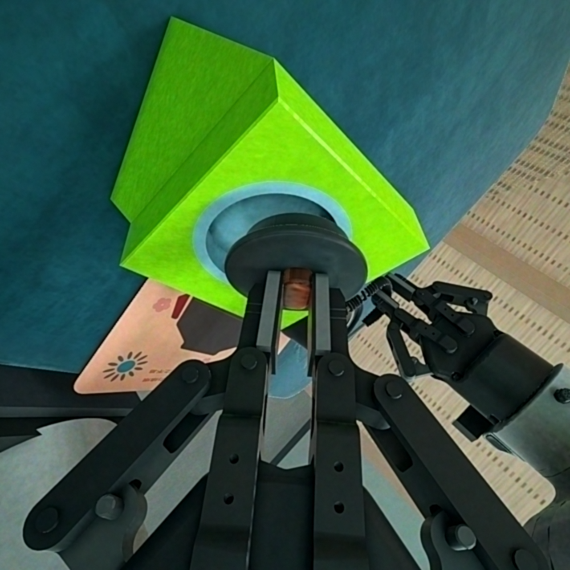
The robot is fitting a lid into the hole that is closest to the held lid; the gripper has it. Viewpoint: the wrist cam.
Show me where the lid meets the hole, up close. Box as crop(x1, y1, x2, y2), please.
crop(110, 70, 430, 390)
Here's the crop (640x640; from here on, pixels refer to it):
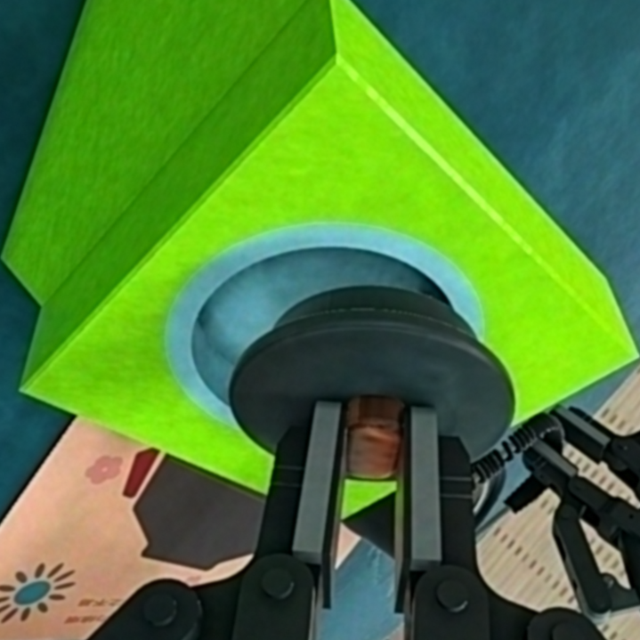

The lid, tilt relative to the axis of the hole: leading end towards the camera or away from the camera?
towards

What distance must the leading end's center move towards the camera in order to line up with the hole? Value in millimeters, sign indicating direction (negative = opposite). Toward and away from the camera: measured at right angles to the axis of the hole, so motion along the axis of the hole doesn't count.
-2.0

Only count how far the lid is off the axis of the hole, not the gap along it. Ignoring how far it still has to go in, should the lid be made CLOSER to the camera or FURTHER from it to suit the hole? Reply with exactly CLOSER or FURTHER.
FURTHER

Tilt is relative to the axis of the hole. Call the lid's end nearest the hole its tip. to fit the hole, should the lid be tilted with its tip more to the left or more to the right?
left

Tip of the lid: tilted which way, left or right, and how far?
8° to the right

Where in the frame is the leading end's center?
[373, 359]

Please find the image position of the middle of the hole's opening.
[326, 353]

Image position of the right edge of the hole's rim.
[459, 340]

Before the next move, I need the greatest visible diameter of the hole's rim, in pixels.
268 px

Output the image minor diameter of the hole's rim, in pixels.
185 px

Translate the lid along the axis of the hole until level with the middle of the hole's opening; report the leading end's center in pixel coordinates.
[371, 343]
